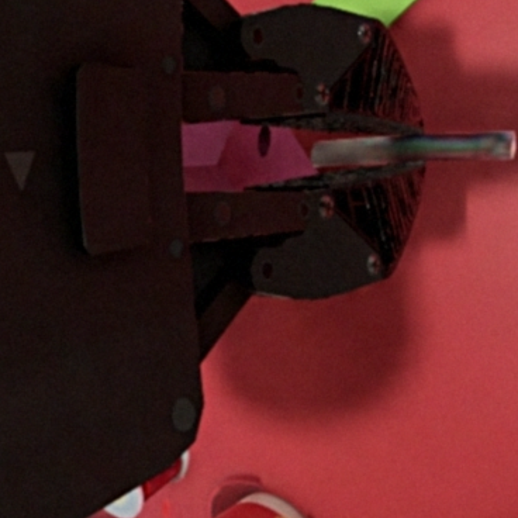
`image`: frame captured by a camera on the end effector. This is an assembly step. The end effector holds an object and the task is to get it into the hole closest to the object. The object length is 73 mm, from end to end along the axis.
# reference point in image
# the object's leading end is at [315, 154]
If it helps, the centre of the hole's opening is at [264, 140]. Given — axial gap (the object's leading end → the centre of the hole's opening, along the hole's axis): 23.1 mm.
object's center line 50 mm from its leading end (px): [445, 147]
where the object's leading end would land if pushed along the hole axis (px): [262, 156]
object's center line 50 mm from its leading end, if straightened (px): [450, 150]

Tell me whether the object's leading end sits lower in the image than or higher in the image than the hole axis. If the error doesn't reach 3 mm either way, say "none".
lower

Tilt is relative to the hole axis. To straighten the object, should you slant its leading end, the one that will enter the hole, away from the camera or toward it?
toward

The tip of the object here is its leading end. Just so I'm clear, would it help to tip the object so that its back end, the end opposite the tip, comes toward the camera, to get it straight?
No

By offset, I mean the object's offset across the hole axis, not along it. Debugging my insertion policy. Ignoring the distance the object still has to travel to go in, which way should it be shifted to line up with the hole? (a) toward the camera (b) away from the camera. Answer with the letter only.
b

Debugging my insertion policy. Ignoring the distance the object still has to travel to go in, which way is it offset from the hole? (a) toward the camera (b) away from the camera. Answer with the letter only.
a

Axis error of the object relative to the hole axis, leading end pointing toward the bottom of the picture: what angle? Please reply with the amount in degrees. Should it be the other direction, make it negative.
1.1
